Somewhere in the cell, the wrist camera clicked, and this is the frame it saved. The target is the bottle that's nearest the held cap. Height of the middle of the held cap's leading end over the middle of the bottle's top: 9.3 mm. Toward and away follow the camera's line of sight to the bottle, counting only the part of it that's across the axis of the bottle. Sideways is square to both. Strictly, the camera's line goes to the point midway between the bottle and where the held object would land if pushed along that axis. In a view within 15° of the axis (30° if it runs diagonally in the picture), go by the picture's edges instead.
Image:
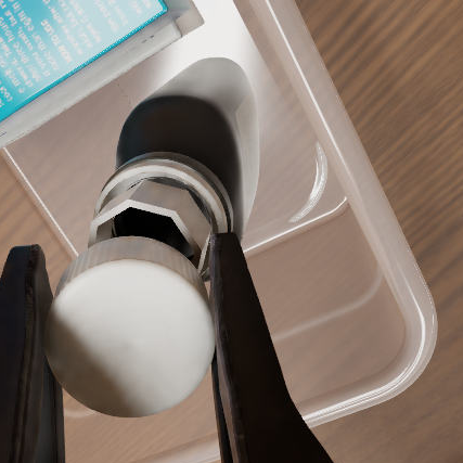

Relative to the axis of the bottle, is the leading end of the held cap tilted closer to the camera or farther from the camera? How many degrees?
15° farther
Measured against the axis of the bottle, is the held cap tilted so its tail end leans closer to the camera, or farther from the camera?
closer
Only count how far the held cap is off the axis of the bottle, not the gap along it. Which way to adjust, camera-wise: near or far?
Near.
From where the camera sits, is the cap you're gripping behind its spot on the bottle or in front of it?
Behind
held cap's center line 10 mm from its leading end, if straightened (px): (117, 338)
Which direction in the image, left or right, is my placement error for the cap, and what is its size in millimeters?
Right, 3.5 mm
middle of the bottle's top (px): (142, 257)
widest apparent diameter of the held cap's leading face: 156 px
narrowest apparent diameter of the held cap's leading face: 146 px
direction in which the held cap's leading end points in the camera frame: [-0.07, -0.29, 0.96]
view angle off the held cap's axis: 20°
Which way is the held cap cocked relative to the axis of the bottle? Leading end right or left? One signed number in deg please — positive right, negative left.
-8
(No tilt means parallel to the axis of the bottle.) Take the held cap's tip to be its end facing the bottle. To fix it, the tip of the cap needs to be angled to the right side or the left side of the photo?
It needs to be angled to the right side.
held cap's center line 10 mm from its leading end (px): (131, 330)
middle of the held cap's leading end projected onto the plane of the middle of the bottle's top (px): (143, 289)
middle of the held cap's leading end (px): (131, 311)
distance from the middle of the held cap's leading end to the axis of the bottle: 7.1 mm
